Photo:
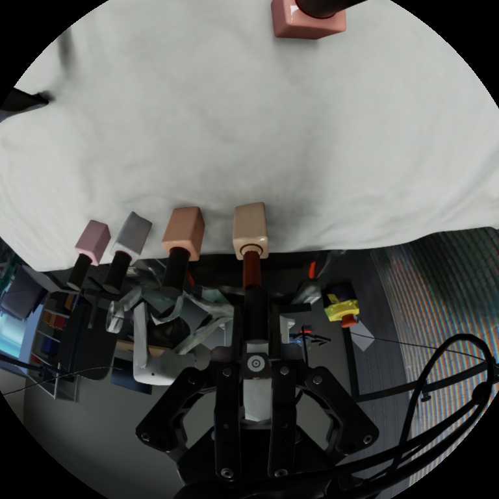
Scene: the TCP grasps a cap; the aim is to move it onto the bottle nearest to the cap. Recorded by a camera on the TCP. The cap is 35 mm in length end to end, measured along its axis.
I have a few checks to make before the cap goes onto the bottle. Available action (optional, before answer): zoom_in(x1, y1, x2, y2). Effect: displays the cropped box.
zoom_in(210, 270, 310, 370)
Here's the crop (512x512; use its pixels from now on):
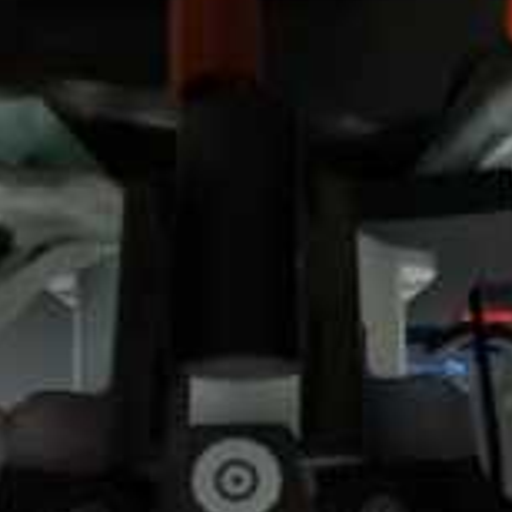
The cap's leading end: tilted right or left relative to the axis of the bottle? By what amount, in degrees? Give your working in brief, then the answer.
Leading end at (240, 118)
30 mm back along its center line: (242, 334)
If it were straight, that would be at (246, 333)
The difference has a component of 3.8 px left
At about 8.08 px/mm, that's 3.8 / 8.08 = 0.5 mm
Its back end leans asin(0.5 / 30) = 1° that way, so its leading end points right
Answer: 1° right
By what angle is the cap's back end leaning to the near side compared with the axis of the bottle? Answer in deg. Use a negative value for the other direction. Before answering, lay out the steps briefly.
If it were straight, the cap would be seen about 65° from end-on
It's seen about 65° from end-on
Its back end leans 65 - 65 = 0°
Answer: 0
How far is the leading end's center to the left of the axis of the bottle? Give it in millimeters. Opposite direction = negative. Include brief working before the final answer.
Leading end at (240, 118), bottle at (216, 92)
Gap along the axis ≈ 2.5 mm
Pushed straight on, it lands at (239, 101)
Its miss has a component of 23.0 px right
Scale that way ≈ 7.34 px/mm
Offset = 23.0 / 7.34 = 3.1 mm
Answer: -3.1
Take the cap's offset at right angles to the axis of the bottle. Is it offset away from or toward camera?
Away
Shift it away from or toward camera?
Toward
